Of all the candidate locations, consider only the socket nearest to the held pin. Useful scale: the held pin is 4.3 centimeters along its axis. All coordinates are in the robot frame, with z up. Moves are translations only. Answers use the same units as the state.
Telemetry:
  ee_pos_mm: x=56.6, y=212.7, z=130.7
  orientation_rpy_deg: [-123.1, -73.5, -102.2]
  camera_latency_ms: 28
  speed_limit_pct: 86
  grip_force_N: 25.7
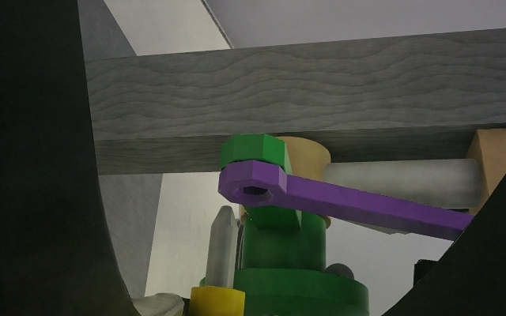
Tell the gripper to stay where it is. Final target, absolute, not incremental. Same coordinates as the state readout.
x=56.6, y=212.7, z=130.7
